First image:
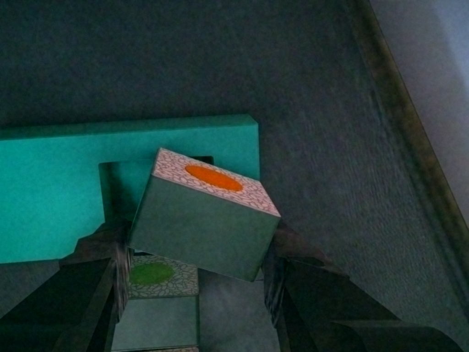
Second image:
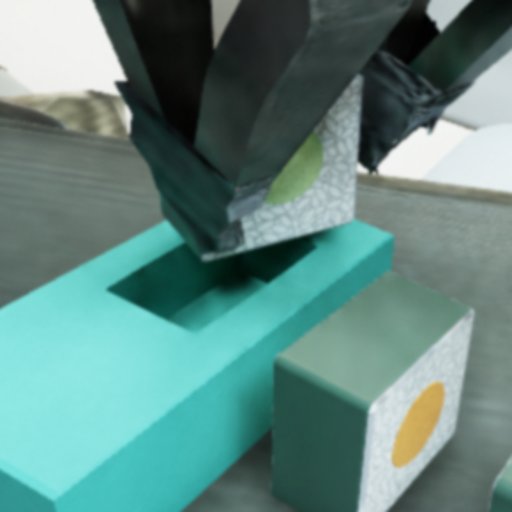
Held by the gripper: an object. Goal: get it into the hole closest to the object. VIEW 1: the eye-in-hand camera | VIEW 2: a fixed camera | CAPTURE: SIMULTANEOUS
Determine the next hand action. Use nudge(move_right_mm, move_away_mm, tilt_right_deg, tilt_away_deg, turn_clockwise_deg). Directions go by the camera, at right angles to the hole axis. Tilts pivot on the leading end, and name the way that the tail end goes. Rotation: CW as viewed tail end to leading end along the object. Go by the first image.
nudge(-14.1, 1.8, -1, 0, -23)
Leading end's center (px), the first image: [200, 192]
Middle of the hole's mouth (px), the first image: [159, 191]
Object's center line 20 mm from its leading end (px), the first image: [203, 211]
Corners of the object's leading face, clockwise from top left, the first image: [158, 146], [260, 181], [239, 235], [138, 203]
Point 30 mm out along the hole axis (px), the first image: [153, 221]
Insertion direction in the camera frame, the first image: [-0.10, -0.25, 0.96]
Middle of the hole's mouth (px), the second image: [218, 266]
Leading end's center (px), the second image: [261, 220]
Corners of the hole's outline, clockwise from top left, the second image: [103, 289], [237, 211], [319, 247], [195, 334]
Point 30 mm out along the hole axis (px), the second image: [211, 141]
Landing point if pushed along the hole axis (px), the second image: [261, 238]
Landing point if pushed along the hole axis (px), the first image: [199, 188]

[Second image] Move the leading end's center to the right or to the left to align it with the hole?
Left
